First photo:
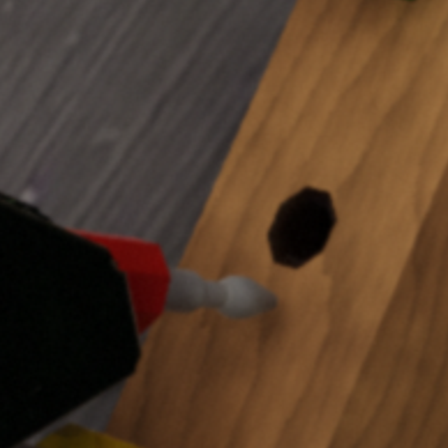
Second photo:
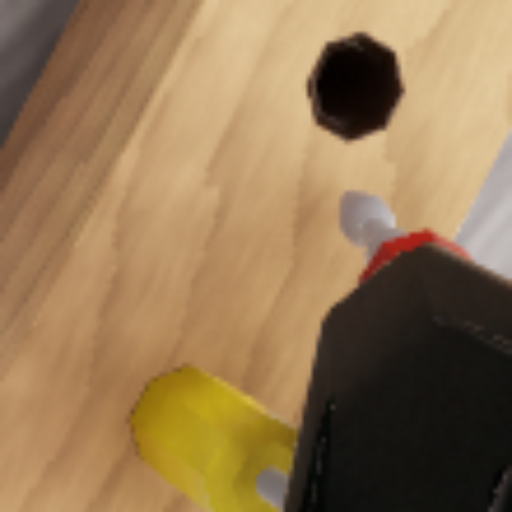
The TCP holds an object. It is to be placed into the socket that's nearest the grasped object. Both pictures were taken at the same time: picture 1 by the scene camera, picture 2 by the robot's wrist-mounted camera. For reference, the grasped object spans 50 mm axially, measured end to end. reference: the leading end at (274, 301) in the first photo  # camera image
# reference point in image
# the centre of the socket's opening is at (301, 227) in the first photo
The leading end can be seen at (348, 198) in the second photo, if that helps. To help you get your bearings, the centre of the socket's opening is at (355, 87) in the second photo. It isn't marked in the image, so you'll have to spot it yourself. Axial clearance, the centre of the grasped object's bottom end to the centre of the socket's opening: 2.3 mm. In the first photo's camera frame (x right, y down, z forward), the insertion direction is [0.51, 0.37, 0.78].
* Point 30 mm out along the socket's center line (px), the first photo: (93, 117)
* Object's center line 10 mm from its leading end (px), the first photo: (197, 293)
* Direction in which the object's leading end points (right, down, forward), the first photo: [0.60, 0.14, 0.79]
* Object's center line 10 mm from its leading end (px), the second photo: (385, 246)
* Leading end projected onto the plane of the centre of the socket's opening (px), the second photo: (337, 193)
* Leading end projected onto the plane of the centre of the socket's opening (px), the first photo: (288, 308)

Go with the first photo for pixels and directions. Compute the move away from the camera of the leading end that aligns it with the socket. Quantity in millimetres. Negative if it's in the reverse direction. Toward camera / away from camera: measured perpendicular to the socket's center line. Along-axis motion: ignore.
4

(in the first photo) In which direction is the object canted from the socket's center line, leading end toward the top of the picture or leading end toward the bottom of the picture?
Up
